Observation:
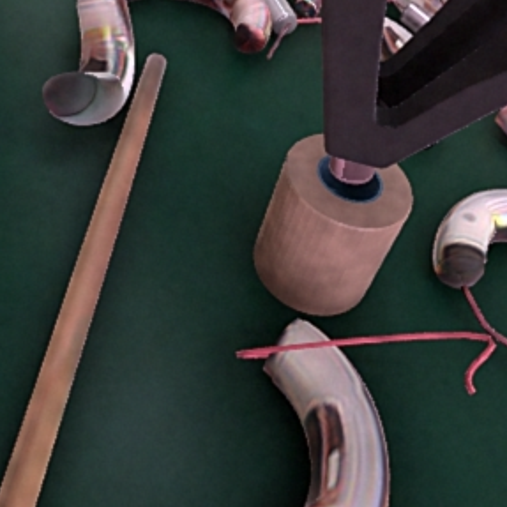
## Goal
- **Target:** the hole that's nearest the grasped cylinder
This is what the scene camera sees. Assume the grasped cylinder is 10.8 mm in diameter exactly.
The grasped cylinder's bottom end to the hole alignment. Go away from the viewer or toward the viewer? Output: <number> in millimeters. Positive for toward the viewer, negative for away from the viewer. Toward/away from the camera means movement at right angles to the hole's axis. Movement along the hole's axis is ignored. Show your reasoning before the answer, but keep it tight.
Leading end at [351, 168], hole at [350, 177]
Gap along the axis ≈ 2.7 mm
Pushed straight in, it lands at [347, 177]
Its miss has a component of 0.7 px toward the viewer
Scale that way ≈ 2.69 px/mm
Offset = 0.7 / 2.69 = 0.3 mm
Answer: -0.3
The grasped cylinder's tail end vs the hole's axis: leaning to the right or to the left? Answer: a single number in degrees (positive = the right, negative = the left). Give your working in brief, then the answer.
Leading end at [351, 168]
10 mm back along its center line: [358, 137]
If it were straight, that would be at [365, 136]
The difference has a component of 6.8 px to the left
At about 4.5 px/mm, that's 6.8 / 4.5 = 1.5 mm
Its tail end leans asin(1.5 / 10) = 9° that way, so its leading end points to the right
Answer: -9
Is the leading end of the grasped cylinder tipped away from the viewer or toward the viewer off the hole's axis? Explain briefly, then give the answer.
Leading end at [351, 168]
10 mm back along its center line: [358, 137]
If it were straight, that would be at [365, 136]
The difference has a component of 3.2 px toward the viewer
At about 2.59 px/mm, that's 3.2 / 2.59 = 1.2 mm
Its tail end leans asin(1.2 / 10) = 7° that way, so its leading end points away from the viewer
Answer: Away
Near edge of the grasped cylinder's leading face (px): [344, 184]
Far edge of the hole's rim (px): [358, 159]
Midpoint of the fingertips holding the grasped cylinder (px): [353, 138]
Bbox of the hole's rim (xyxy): [320, 155, 379, 200]
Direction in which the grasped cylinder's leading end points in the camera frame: [-0.10, 0.77, 0.63]
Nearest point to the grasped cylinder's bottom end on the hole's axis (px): [353, 169]
